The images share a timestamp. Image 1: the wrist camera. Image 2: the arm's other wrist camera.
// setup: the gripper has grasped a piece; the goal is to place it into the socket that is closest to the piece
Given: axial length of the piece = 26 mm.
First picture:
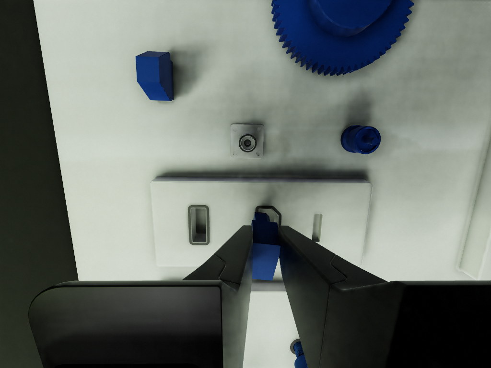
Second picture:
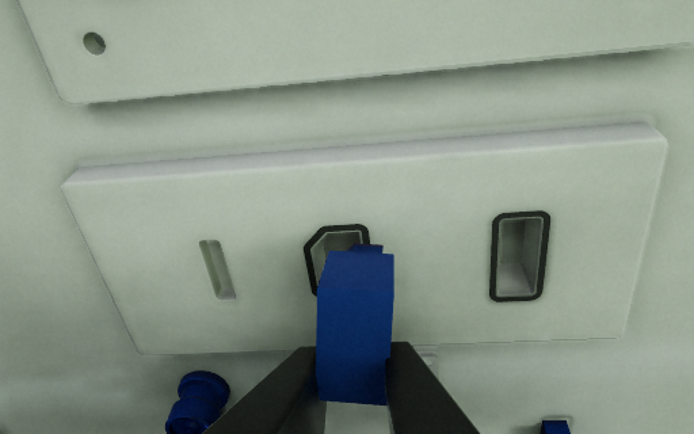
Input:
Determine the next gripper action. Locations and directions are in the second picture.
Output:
Tilt the piece's back end 2 degrees right and 15 degrees away from the camera, pivoting on its leading end. Move the piece 4.6 mm left. Then push it straight in.
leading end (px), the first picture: (259, 225)
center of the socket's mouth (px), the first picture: (267, 225)
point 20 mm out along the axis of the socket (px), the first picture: (272, 242)
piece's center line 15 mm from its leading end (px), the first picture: (261, 244)
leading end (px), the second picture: (362, 280)
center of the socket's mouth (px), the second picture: (341, 270)
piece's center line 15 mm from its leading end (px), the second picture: (357, 315)
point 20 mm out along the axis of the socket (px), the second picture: (333, 338)
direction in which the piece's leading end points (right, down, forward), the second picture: [0.08, -0.30, 0.95]
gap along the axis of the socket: 2.6 mm
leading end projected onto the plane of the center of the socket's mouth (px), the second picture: (362, 272)
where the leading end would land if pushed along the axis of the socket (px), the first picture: (259, 223)
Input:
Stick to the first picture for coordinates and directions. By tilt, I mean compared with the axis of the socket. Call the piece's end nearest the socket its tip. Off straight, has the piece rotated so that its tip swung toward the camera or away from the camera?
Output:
Toward the camera
